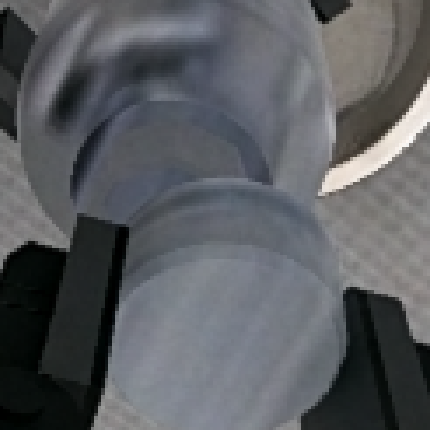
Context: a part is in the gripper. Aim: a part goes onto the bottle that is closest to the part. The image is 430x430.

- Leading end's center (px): (224, 275)
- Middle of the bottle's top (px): (167, 236)
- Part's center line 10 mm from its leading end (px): (223, 321)
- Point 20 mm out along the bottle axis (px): (160, 312)
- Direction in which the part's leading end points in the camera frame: [0.00, -0.59, 0.81]
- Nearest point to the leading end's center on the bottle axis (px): (163, 276)
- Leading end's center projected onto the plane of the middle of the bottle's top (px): (224, 235)
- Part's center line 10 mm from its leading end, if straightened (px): (224, 316)
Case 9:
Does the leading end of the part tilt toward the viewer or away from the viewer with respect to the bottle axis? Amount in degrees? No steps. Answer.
4.3 degrees toward
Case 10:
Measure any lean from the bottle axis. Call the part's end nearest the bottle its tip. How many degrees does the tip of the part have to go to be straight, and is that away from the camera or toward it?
4.3°, away from the camera
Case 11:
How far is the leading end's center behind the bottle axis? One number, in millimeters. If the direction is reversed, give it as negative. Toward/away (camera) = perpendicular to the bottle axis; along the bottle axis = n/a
-0.7
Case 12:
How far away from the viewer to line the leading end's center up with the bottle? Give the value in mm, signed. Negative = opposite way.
+0.7
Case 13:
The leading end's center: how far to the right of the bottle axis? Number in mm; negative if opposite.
+8.4
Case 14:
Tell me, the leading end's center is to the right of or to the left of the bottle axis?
Right
